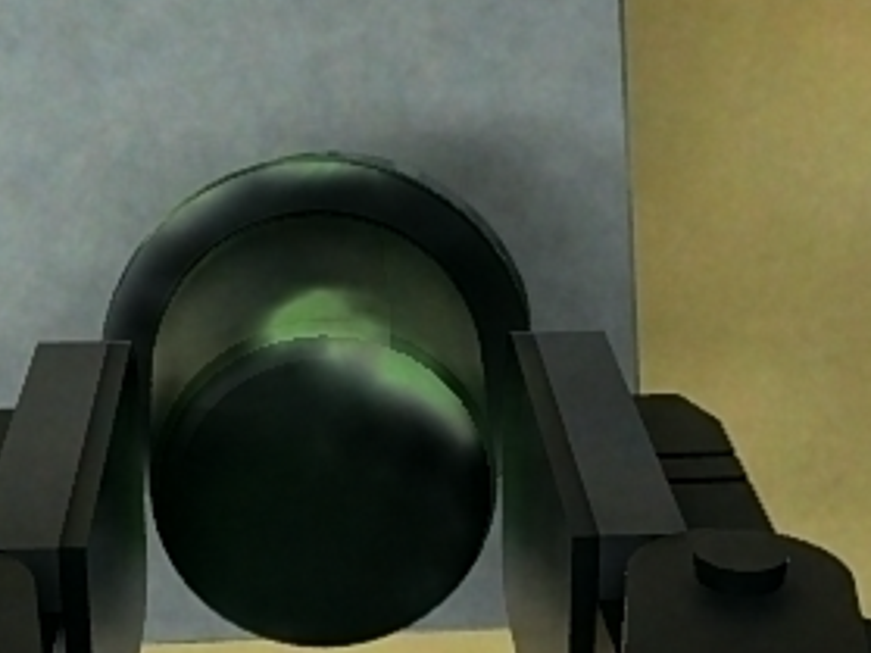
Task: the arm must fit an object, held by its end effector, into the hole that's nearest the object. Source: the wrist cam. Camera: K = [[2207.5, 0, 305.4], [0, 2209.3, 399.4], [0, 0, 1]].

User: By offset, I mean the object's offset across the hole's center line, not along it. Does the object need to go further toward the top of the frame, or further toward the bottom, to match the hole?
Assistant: Further toward the bottom

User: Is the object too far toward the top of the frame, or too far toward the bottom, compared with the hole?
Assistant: Too far toward the top

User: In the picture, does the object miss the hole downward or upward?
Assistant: It misses upward in the picture.

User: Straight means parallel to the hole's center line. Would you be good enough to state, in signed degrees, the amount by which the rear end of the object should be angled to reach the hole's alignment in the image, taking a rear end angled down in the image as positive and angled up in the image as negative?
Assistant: -10°

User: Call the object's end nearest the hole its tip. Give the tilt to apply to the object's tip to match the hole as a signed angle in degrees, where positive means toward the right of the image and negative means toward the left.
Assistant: +5°
